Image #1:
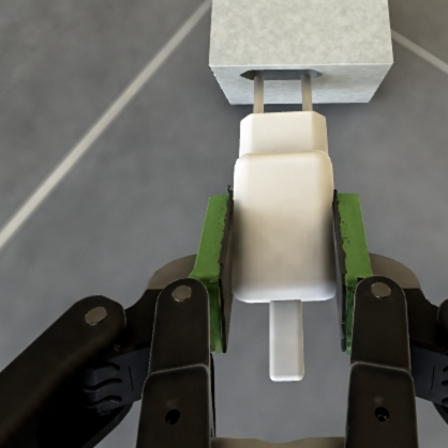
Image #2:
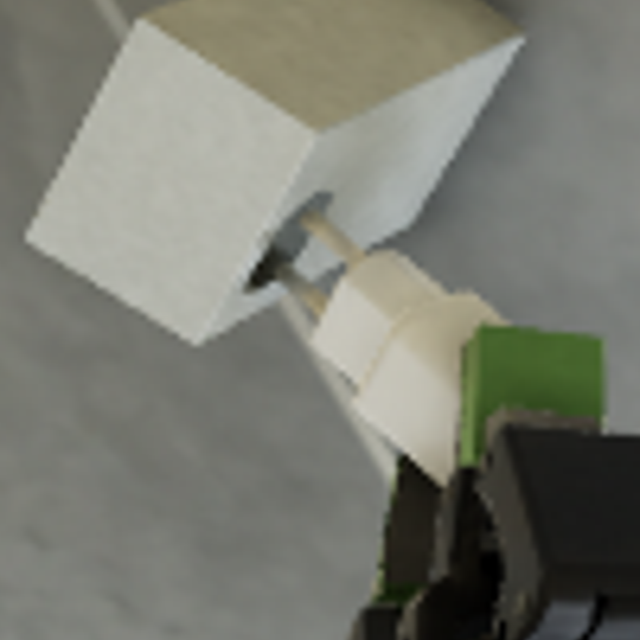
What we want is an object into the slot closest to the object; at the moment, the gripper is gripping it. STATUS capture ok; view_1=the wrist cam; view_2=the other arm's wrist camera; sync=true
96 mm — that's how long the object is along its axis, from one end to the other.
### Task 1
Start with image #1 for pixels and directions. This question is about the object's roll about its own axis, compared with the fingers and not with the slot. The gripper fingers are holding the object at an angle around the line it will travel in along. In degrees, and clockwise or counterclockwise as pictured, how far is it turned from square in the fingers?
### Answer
3.1 degrees, counterclockwise
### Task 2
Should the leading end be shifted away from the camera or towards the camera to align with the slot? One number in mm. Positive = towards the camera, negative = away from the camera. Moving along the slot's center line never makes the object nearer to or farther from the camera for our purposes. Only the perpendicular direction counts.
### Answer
+0.2
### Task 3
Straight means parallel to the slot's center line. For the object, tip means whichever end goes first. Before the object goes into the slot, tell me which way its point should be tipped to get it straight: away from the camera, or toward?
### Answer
Toward
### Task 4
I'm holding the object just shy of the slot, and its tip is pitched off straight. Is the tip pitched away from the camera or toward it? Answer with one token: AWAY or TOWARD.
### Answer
AWAY
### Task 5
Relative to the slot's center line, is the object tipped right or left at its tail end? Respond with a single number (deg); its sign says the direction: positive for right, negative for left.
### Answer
+0.5
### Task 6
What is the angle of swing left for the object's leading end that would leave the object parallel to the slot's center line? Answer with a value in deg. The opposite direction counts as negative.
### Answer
-0.5
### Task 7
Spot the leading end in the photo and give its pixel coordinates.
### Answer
[282, 77]
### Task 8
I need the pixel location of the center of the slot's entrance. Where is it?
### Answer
[281, 74]
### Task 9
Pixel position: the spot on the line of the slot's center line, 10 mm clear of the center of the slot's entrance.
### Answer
[281, 100]
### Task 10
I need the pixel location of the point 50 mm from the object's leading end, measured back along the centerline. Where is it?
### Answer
[284, 210]
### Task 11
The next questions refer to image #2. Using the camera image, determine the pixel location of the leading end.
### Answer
[294, 242]
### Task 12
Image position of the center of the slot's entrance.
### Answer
[288, 242]
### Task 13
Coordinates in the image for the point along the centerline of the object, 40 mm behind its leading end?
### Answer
[433, 366]
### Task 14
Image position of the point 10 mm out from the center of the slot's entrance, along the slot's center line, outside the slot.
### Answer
[332, 269]
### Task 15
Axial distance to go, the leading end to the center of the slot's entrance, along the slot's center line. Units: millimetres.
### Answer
0.9 mm
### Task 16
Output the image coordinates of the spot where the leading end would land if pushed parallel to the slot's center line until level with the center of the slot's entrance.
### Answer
[290, 240]
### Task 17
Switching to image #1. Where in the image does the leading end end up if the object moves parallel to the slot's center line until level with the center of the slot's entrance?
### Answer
[282, 75]
